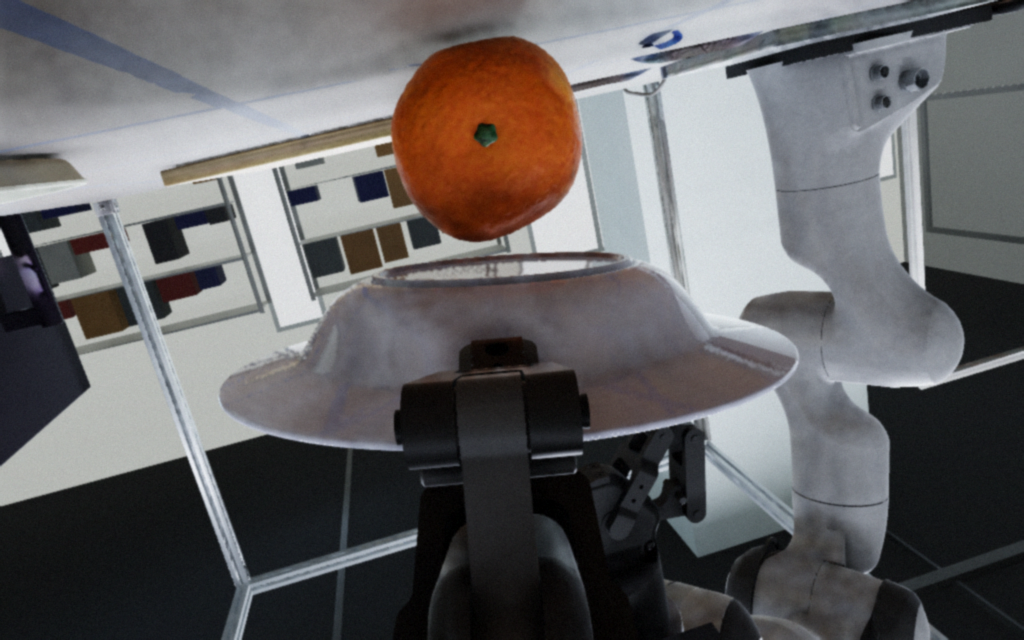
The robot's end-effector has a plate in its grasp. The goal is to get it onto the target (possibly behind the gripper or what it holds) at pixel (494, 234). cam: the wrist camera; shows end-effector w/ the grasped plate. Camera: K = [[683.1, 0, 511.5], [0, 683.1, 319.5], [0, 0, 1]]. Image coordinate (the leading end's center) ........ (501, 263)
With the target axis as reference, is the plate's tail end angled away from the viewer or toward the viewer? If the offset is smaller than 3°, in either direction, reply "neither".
toward
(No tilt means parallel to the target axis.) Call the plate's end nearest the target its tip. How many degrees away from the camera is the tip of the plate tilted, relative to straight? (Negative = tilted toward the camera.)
5°
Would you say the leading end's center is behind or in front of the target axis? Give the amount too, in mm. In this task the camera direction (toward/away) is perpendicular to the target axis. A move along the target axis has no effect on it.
Hard to tell from this view: somewhere between 14 mm in front and 1 mm in front. I'd look again from closer, or from another side.
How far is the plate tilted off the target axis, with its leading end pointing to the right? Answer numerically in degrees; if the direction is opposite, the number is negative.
8
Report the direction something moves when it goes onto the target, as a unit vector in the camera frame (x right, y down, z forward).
[-0.21, -0.94, -0.26]
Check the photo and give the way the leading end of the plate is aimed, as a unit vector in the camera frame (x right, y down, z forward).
[-0.07, -0.98, -0.17]
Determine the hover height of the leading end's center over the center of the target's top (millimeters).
12
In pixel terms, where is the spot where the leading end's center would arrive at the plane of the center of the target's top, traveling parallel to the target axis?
(495, 235)
